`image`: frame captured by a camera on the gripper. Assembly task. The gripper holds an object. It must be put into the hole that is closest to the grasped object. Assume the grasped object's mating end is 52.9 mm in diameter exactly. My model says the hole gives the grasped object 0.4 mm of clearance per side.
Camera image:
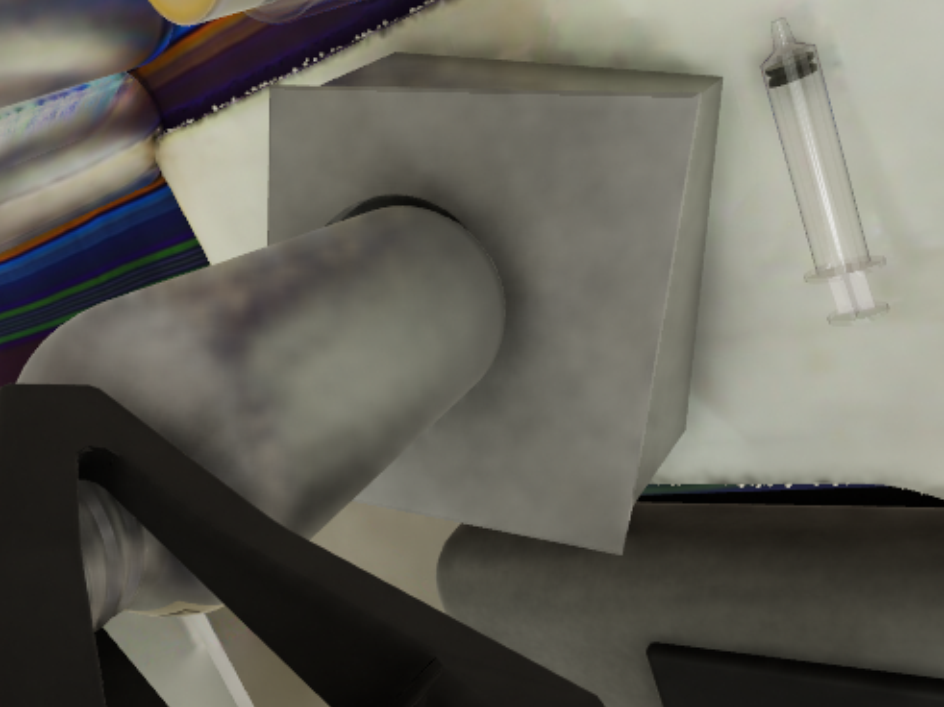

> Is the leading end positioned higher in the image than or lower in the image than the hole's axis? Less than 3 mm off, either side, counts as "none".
none

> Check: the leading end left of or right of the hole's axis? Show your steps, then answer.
Leading end at [407, 307], hole at [393, 296]
Gap along the axis ≈ 9.0 mm
Pushed straight in, it lands at [417, 301]
Its miss has a component of 24.5 px right
Scale that way ≈ 3.59 px/mm
Offset = 24.5 / 3.59 = 6.8 mm
Answer: right

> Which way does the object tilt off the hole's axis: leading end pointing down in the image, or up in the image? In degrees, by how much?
2 deg up
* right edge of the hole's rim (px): [492, 305]
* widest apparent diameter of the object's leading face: 200 px
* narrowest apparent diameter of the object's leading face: 184 px
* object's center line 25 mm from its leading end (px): [369, 331]
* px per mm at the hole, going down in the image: 3.6
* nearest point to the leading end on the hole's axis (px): [382, 303]
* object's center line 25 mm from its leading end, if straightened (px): [377, 328]
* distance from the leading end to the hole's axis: 6.8 mm
